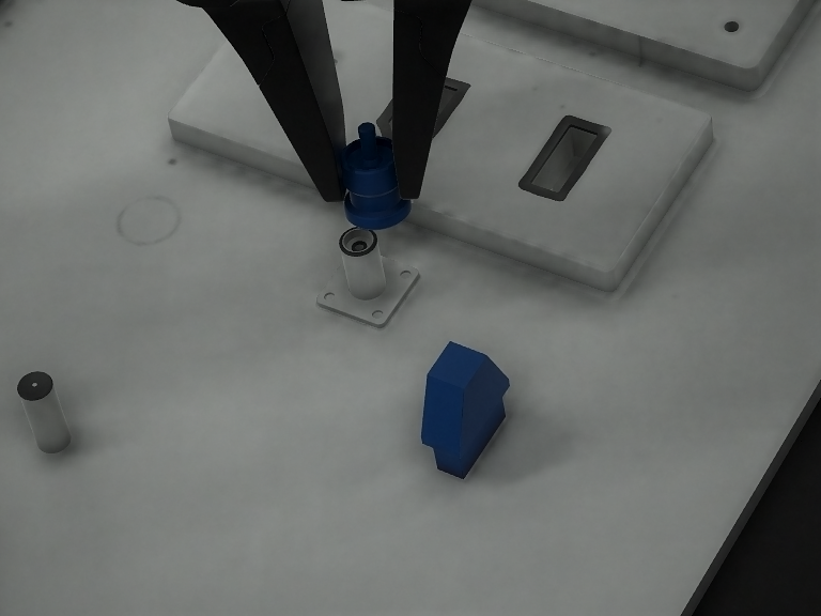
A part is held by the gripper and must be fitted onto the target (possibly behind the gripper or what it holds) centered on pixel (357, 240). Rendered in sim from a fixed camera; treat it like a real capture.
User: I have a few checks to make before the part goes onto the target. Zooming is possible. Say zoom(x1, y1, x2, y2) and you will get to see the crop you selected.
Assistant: zoom(290, 90, 470, 270)
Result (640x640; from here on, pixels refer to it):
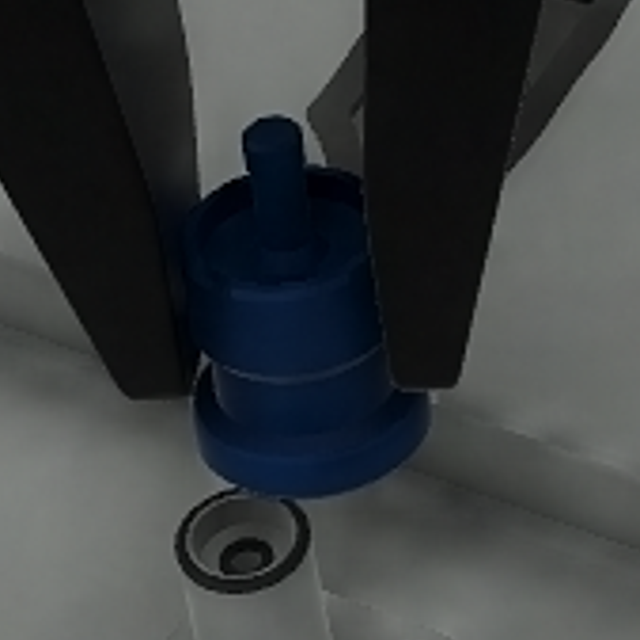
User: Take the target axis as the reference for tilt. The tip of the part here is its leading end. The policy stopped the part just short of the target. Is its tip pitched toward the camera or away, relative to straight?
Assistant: Its tip is pitched toward the camera.
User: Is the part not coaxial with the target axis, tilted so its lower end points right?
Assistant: no
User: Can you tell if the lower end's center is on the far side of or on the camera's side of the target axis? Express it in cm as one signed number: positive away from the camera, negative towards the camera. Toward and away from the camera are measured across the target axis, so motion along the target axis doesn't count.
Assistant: -0.19
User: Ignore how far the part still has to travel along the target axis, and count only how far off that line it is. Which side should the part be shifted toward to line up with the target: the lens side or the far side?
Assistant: the far side
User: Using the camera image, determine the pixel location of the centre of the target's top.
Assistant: [241, 535]
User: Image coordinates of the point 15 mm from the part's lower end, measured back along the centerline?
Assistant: [283, 230]
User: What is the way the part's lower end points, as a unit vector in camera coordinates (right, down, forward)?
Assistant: [0.12, 0.77, 0.63]
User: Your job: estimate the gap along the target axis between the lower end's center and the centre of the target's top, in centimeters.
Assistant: 1.01
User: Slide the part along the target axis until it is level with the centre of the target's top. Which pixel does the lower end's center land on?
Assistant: [336, 539]
